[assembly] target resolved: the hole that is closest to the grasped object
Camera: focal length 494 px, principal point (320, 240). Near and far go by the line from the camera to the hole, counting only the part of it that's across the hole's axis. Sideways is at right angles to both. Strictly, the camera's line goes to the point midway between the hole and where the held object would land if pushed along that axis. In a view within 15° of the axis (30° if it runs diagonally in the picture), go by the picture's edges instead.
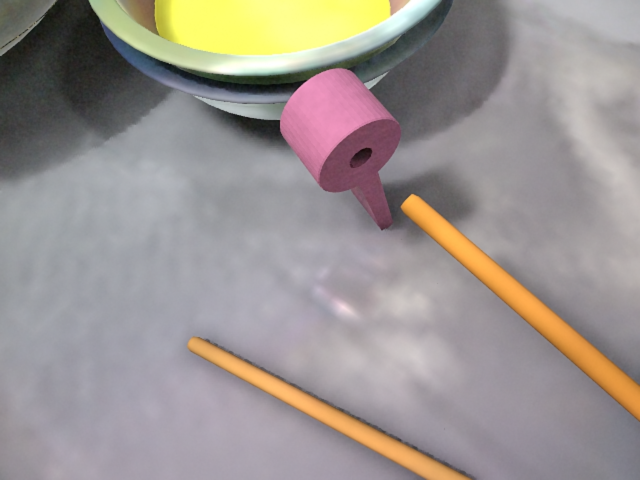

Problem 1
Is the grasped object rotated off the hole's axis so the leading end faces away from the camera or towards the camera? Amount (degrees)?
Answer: Towards, 14°
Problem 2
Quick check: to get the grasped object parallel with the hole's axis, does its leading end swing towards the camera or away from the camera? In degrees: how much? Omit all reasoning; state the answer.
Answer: Away, 14°
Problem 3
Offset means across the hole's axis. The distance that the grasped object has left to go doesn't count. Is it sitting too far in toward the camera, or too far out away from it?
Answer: Too far in toward the camera
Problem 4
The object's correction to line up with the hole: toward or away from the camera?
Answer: Away
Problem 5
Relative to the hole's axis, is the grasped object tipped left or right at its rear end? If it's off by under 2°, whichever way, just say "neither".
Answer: Right
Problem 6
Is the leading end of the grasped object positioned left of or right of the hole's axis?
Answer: Right
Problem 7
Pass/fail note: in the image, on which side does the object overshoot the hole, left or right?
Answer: Right
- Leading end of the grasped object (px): (406, 200)
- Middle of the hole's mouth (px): (360, 158)
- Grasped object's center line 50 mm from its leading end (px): (542, 318)
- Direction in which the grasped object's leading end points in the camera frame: [-0.71, -0.67, 0.20]
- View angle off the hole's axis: 61°
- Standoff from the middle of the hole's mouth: 23.9 mm
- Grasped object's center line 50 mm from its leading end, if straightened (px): (522, 340)
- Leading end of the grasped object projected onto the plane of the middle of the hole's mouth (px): (361, 146)
